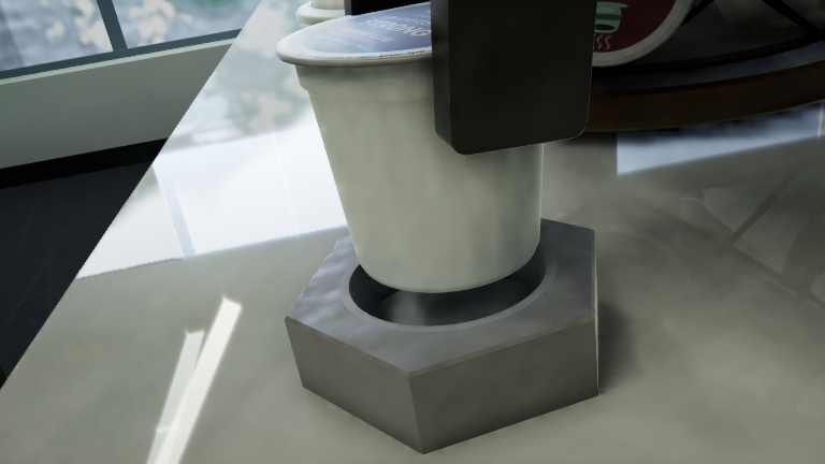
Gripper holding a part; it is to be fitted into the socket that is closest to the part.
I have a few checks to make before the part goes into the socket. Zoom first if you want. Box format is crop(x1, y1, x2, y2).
crop(250, 0, 700, 450)
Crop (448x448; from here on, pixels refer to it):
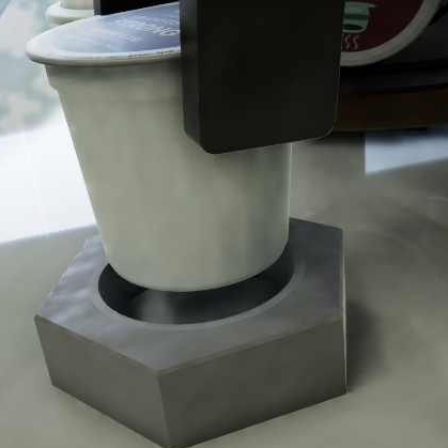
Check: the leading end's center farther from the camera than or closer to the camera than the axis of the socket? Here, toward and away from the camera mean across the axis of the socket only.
Farther
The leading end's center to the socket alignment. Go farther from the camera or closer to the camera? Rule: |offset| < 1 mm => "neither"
Closer
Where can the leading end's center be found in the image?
[196, 247]
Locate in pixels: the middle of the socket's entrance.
[195, 269]
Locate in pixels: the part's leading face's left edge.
[108, 258]
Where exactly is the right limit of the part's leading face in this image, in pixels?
[286, 235]
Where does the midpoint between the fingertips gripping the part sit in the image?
[193, 104]
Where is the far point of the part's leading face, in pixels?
[191, 210]
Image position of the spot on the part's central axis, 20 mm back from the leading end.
[185, 154]
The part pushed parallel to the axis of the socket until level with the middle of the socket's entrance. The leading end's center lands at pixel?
[198, 261]
